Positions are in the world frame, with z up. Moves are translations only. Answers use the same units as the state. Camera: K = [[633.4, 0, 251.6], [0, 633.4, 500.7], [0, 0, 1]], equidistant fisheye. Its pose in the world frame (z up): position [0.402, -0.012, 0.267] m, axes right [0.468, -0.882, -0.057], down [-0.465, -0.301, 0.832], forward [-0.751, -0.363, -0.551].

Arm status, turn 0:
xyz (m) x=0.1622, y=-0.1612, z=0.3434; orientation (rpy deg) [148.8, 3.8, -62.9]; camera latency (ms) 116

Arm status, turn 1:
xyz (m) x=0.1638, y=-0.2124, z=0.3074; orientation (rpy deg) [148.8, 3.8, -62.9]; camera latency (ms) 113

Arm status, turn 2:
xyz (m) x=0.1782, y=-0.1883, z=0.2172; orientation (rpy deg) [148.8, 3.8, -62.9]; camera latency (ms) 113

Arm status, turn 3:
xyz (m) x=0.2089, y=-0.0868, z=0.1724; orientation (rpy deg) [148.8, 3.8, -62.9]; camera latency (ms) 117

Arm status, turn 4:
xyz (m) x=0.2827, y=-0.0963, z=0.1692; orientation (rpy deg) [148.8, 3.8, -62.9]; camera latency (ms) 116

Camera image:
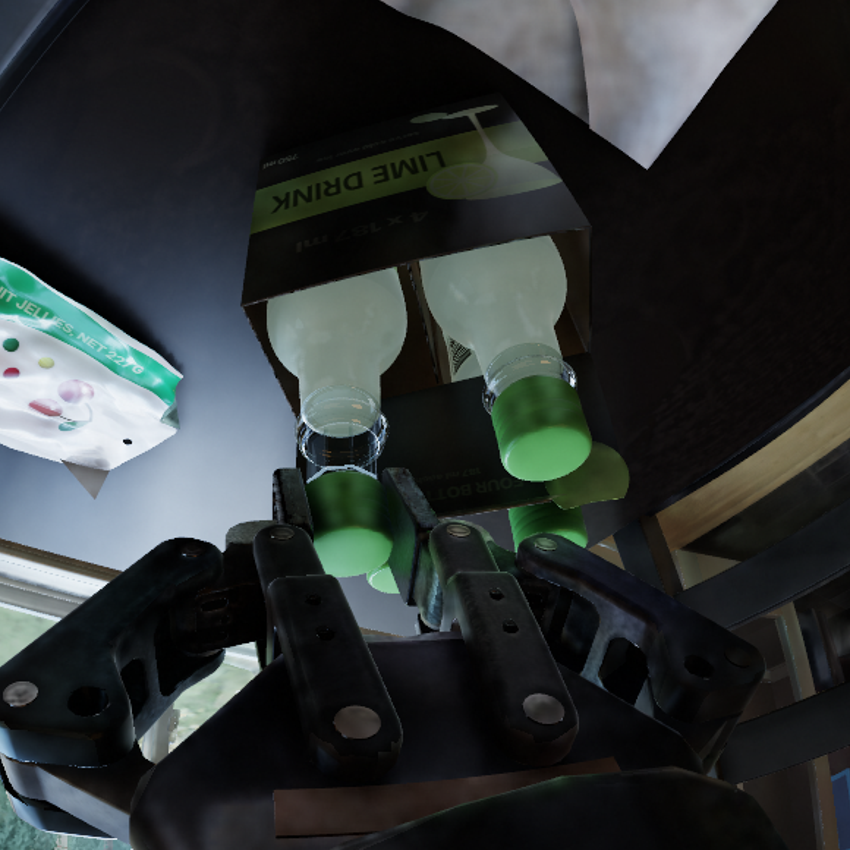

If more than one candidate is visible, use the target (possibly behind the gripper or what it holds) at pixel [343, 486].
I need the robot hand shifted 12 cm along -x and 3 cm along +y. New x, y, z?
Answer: x=0.1627, y=-0.0663, z=0.1692

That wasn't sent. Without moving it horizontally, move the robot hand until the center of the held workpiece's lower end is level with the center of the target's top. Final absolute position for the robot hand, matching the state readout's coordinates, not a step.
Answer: x=0.2827, y=-0.0963, z=0.1647
